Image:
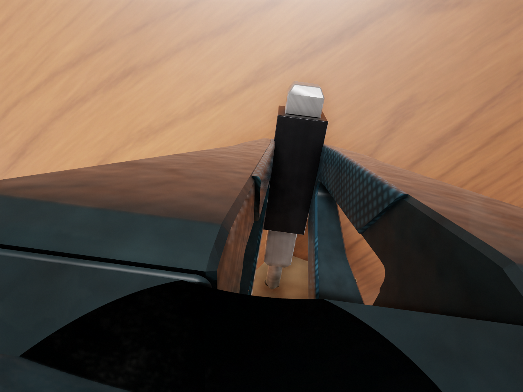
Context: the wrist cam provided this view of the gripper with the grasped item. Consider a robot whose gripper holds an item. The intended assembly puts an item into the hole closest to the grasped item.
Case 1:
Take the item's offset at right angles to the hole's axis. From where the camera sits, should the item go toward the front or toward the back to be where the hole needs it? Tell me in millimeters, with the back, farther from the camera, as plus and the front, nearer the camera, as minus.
+6.4 mm
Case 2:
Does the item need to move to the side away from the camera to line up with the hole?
Yes
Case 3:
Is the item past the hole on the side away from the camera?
No
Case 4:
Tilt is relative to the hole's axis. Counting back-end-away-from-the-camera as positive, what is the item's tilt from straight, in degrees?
-10 degrees
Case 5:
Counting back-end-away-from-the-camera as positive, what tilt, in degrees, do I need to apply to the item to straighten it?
10 degrees
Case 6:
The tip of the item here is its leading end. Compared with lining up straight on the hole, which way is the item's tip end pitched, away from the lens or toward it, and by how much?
Away from the lens, 10°
